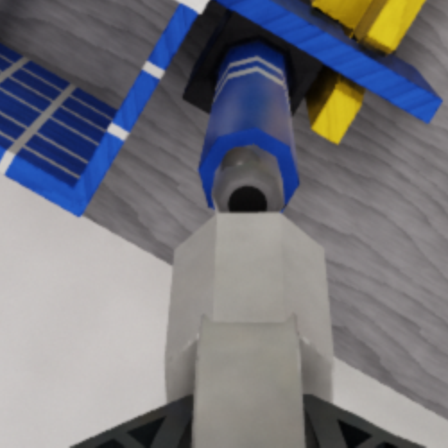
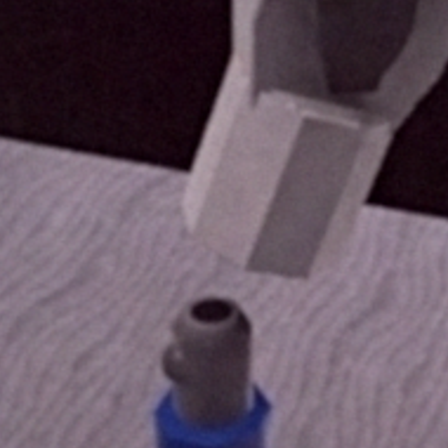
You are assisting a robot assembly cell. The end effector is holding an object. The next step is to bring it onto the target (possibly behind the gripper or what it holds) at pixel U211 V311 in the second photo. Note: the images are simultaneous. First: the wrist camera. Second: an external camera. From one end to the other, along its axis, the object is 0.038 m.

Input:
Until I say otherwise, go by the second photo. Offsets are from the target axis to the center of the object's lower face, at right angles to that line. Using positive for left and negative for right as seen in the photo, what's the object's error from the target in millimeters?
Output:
-5.0 mm

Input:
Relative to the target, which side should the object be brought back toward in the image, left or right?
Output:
Left

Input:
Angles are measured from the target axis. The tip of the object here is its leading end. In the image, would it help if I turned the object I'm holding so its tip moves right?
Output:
Yes

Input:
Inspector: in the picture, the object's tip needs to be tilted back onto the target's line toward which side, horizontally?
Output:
Right

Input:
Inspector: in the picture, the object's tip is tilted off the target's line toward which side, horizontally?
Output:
Left

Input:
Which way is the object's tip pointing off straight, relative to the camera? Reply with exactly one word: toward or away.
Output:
toward

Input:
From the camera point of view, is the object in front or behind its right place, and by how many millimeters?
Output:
Behind, 1.1 mm

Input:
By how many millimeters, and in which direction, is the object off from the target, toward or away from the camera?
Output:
1.1 mm away from the camera

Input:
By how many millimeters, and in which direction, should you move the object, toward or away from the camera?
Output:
1.1 mm toward the camera
